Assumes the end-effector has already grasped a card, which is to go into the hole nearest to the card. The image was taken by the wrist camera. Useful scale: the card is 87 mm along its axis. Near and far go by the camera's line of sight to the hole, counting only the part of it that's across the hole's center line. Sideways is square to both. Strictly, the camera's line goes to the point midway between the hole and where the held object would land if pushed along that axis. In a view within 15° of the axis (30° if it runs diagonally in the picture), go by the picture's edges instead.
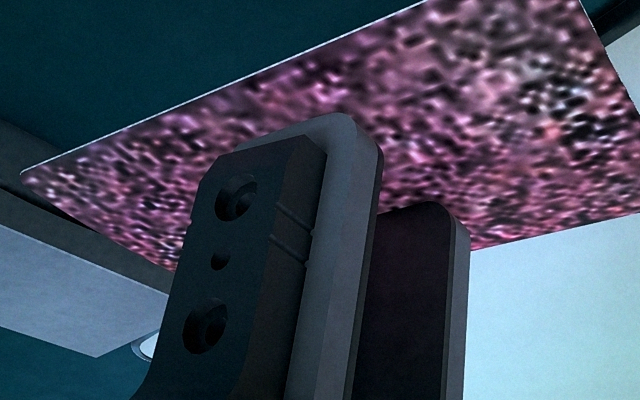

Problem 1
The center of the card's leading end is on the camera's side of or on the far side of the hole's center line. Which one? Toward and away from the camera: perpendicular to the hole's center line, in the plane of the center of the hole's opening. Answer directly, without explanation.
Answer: Camera's side
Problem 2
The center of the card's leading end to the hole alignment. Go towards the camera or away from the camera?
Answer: Away
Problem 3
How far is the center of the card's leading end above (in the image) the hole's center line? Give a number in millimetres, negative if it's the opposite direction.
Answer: -16.1
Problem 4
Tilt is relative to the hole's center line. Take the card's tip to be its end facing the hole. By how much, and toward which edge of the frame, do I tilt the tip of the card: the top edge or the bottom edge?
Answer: 9° toward the bottom edge
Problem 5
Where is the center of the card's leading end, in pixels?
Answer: [142, 251]
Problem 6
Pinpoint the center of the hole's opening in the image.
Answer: [57, 210]
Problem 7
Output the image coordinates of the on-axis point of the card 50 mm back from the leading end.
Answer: [376, 182]
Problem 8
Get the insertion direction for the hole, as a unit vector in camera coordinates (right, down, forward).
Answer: [-0.75, 0.39, 0.54]
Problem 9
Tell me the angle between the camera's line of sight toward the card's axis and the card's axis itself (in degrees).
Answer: 45°
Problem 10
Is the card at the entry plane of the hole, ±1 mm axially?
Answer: No
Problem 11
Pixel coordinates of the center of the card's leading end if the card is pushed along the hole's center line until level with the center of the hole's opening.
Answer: [37, 310]
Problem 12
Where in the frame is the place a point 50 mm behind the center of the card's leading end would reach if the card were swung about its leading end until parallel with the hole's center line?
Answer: [353, 133]
